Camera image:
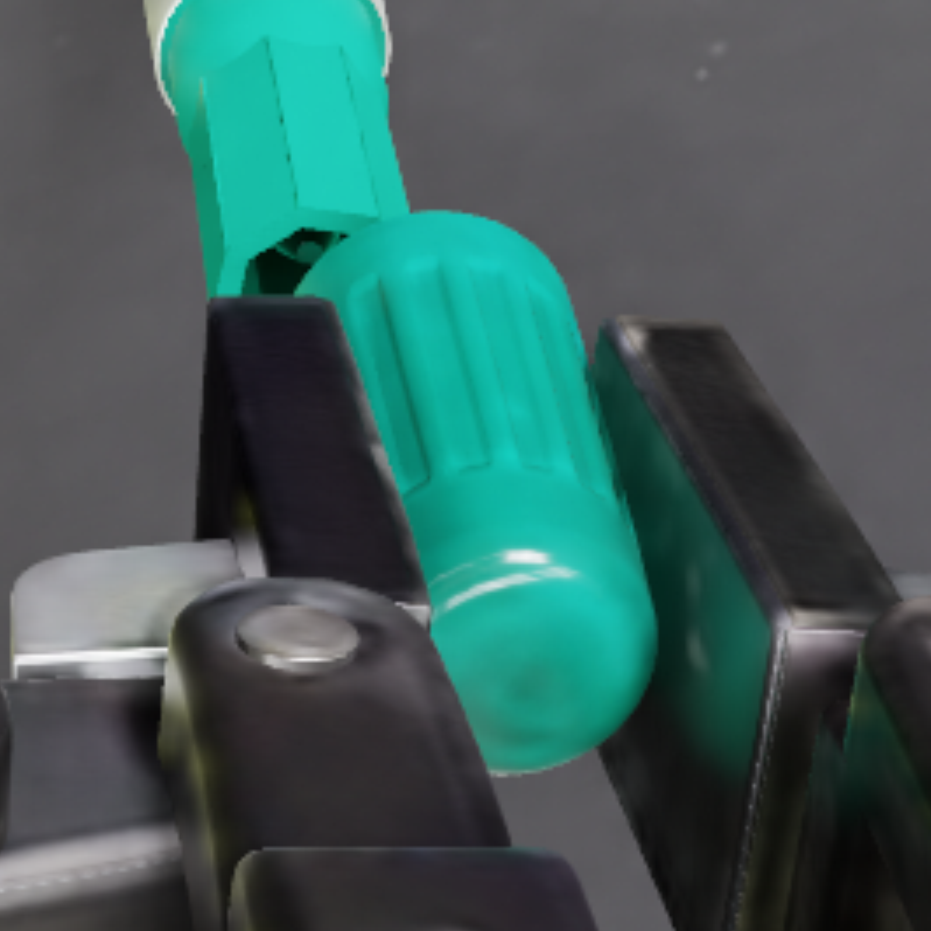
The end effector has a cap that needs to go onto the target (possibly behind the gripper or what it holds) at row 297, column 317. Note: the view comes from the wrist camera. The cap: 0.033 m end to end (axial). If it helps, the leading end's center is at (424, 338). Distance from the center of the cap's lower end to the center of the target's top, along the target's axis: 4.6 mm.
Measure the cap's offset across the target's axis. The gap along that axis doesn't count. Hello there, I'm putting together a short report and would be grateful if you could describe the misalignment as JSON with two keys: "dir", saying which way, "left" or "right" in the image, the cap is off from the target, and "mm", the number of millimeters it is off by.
{"dir": "right", "mm": 5.7}
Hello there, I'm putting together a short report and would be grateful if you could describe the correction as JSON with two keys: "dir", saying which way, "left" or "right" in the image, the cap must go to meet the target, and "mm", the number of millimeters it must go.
{"dir": "left", "mm": 5.7}
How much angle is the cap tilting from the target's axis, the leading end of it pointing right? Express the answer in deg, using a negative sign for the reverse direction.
-0.5
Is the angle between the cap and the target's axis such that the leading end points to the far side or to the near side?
far side
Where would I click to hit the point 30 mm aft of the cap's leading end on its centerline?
(504, 644)
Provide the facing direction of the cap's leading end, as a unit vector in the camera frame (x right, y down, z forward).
[0.00, -0.45, 0.89]
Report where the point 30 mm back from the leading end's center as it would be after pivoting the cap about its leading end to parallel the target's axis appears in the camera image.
(503, 666)
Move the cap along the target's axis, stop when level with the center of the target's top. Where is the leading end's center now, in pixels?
(414, 296)
